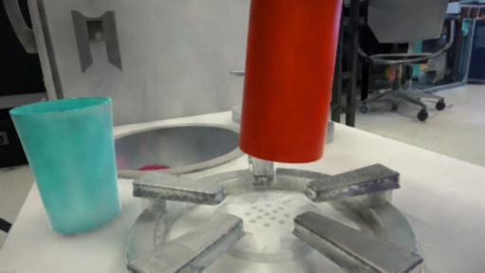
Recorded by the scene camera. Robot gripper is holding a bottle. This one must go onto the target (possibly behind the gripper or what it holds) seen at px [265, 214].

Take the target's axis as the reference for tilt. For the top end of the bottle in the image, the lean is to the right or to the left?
right
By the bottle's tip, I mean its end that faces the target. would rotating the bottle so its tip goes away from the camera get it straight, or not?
yes
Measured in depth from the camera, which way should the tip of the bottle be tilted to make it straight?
Away from the camera
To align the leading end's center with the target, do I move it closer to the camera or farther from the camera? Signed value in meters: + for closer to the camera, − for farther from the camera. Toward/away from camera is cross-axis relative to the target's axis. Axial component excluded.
-0.0107
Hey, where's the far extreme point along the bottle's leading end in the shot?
(278, 141)
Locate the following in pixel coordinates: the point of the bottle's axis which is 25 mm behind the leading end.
(286, 92)
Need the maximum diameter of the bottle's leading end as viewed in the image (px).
86
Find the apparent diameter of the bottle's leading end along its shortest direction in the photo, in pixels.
22
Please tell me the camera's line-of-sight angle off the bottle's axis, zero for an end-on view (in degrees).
75
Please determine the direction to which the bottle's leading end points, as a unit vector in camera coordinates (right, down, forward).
[-0.08, 0.97, 0.22]
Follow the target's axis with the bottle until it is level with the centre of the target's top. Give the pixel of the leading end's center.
(281, 225)
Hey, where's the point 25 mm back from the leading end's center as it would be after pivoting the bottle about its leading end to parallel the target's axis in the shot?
(278, 92)
